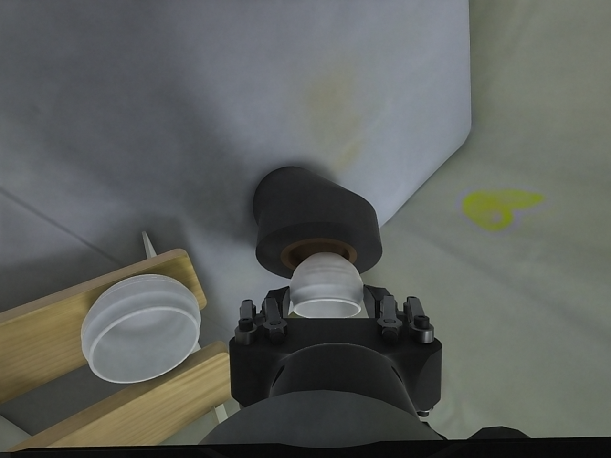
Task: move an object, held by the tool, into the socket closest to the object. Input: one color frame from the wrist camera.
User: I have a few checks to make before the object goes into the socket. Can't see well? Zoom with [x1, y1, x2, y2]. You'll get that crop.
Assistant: [250, 200, 390, 340]
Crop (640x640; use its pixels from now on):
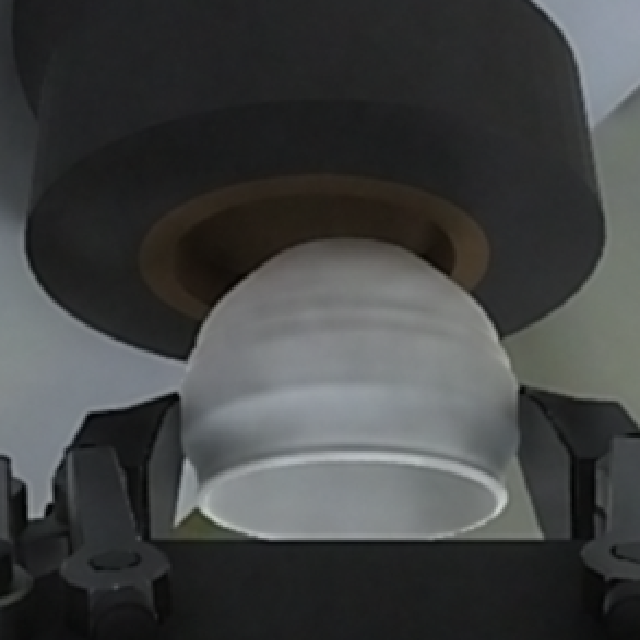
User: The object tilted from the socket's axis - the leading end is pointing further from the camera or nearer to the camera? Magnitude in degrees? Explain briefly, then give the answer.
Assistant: If it were straight, the object would be seen about 63° from end-on
It's seen about 64° from end-on
Its rear end leans 64 - 63 = 1° further from the camera, so its leading end points nearer to the camera
So: nearer, 1°
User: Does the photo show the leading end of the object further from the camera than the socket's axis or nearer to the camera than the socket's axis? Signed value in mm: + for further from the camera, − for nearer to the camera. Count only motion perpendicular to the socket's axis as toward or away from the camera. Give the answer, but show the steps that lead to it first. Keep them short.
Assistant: Leading end at [344, 274], socket at [313, 265]
Gap along the axis ≈ 4.0 mm
Pushed straight in, it lands at [343, 255]
Its miss has a component of 9.2 px nearer to the camera
Scale that way ≈ 2.38 px/mm
Offset = 9.2 / 2.38 = 3.9 mm
So: -3.9
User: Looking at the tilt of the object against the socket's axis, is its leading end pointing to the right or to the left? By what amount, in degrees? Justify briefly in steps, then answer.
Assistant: Leading end at [344, 274]
30 mm back along its center line: [348, 424]
If it were straight, that would be at [350, 423]
The difference has a component of 2.2 px to the left
At about 5.59 px/mm, that's 2.2 / 5.59 = 0.4 mm
Its rear end leans asin(0.4 / 30) = 1° that way, so its leading end points to the right
So: right, 1°
